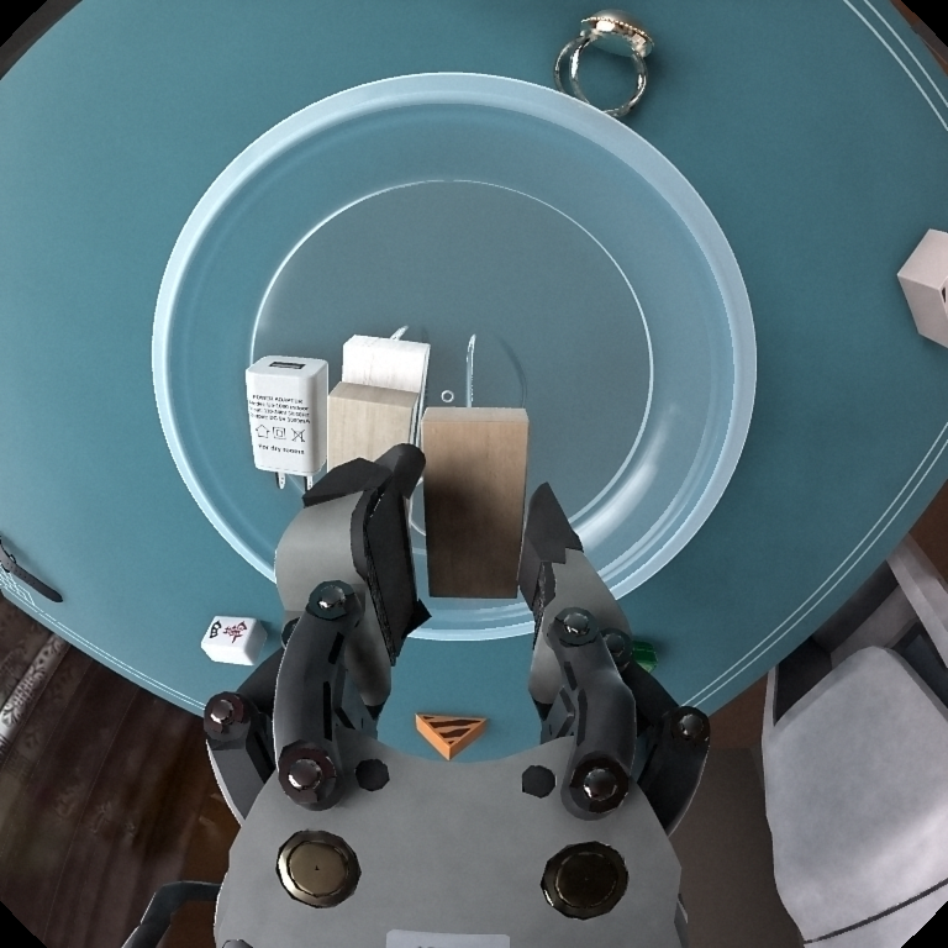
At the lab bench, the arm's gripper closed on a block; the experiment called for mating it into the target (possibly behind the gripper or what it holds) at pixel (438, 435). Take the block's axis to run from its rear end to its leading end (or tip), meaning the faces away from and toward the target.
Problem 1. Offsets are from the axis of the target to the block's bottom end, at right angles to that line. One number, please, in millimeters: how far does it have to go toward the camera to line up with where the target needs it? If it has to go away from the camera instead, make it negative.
+12.6 mm

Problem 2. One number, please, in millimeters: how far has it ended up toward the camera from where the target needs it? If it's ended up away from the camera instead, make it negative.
-12.6 mm

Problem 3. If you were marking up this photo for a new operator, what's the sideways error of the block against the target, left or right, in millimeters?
Right, 13.8 mm

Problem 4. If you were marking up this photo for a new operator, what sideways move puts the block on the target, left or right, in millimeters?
Left, 13.8 mm

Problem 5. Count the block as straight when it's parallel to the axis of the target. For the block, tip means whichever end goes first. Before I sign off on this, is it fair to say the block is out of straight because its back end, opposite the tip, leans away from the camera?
No
